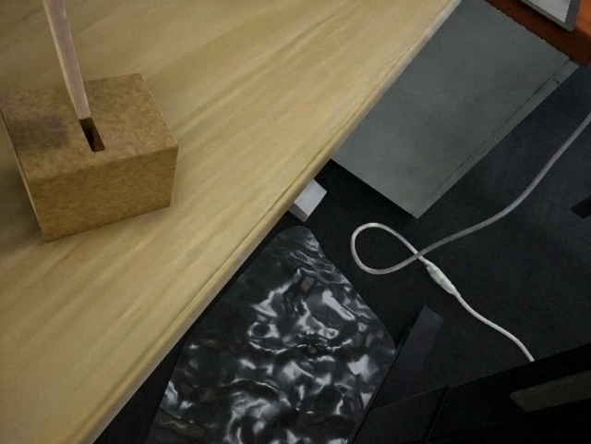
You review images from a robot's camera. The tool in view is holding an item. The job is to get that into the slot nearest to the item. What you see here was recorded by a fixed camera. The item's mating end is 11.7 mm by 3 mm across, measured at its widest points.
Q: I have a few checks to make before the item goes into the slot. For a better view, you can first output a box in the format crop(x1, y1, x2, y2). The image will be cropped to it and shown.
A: crop(0, 0, 240, 240)
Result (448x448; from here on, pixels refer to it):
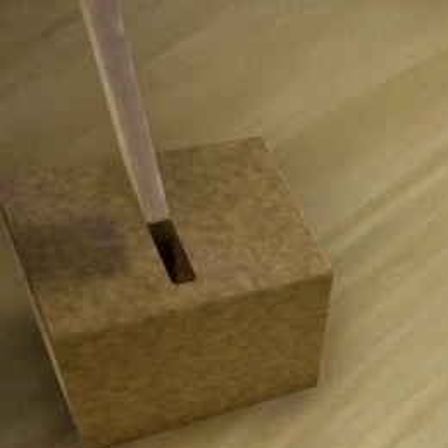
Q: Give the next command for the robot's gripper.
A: Swing the item's rear end 5° right, pivoting on its leading end. Move the item 2.3 mm right and 2.4 mm toward the camera. Then push it straight in.
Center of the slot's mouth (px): (171, 251)
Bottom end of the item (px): (149, 198)
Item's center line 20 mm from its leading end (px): (121, 91)
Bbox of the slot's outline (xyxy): [147, 220, 196, 283]
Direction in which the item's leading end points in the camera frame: [-0.22, 0.45, 0.86]
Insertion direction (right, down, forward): [-0.30, 0.48, 0.83]
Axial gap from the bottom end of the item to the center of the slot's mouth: 9.1 mm
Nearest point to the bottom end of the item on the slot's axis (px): (167, 211)
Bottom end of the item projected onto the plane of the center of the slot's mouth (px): (154, 239)
